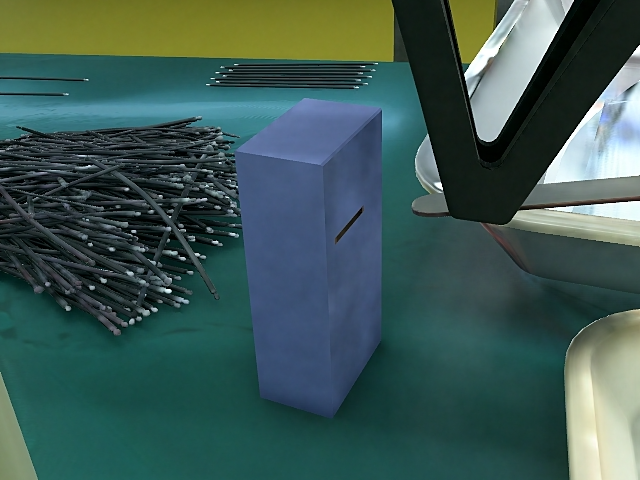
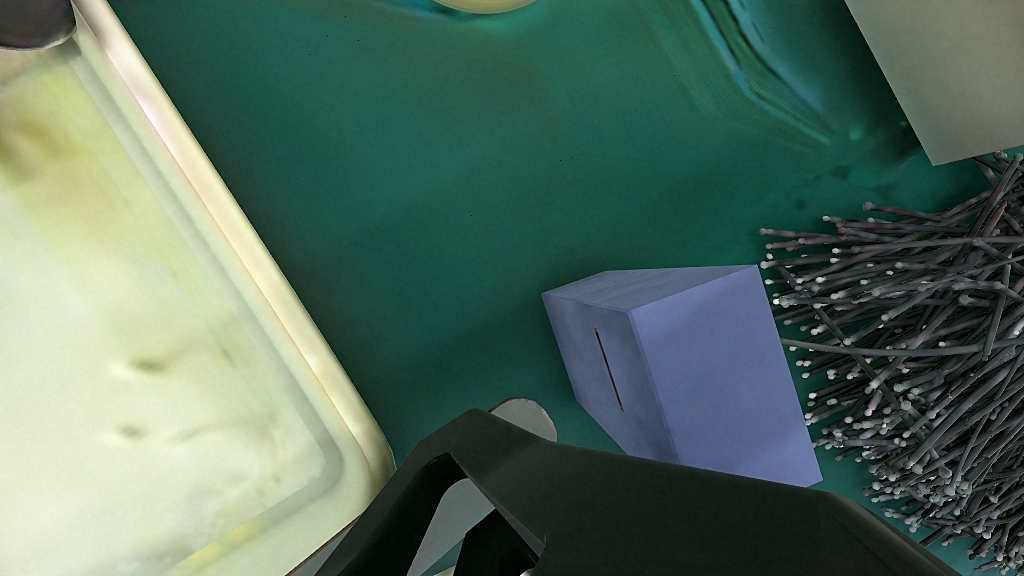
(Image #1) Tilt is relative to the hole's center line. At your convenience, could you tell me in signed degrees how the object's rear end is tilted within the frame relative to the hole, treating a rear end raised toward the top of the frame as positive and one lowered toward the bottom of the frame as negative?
+15°
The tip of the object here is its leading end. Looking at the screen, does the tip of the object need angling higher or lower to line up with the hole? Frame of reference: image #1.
Higher
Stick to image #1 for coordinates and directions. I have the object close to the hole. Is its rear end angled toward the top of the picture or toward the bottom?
Top
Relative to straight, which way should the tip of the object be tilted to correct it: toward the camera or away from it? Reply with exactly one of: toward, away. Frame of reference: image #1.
away
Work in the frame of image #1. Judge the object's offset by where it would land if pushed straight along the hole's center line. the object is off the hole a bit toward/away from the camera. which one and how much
toward, 2.4 mm
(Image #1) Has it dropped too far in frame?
No
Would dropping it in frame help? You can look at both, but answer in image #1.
Yes
